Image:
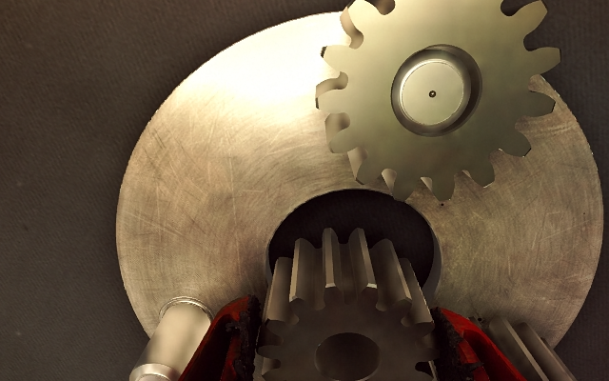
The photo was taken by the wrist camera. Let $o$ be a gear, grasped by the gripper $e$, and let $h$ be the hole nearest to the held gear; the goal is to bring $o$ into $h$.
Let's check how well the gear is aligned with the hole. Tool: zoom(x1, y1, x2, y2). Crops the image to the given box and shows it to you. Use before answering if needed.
zoom(110, 21, 470, 381)
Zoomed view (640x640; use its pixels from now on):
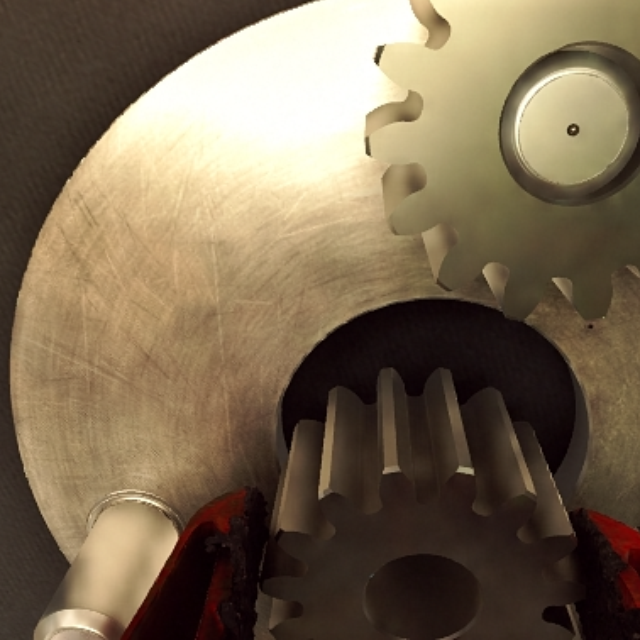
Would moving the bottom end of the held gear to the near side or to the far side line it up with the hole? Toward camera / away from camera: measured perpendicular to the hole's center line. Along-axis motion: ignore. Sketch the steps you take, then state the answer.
Leading end at [411, 479], hole at [431, 445]
Gap along the axis ≈ 1.2 mm
Pushed straight in, it lands at [411, 474]
Its miss has a component of 26.8 px to the far side
Scale that way ≈ 5.18 px/mm
Offset = 26.8 / 5.18 = 5.2 mm
=> Near side
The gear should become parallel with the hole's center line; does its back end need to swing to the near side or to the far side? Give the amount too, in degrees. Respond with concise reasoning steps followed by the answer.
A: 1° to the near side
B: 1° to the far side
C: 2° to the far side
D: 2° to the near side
Leading end at [411, 479]
20 mm back along its center line: [419, 571]
If it were straight, that would be at [420, 567]
The difference has a component of 4.0 px to the far side
At about 5.83 px/mm, that's 4.0 / 5.83 = 0.7 mm
Its back end leans asin(0.7 / 20) = 2° that way, so its leading end points to the near side
=> D
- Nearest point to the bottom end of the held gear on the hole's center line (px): [431, 449]
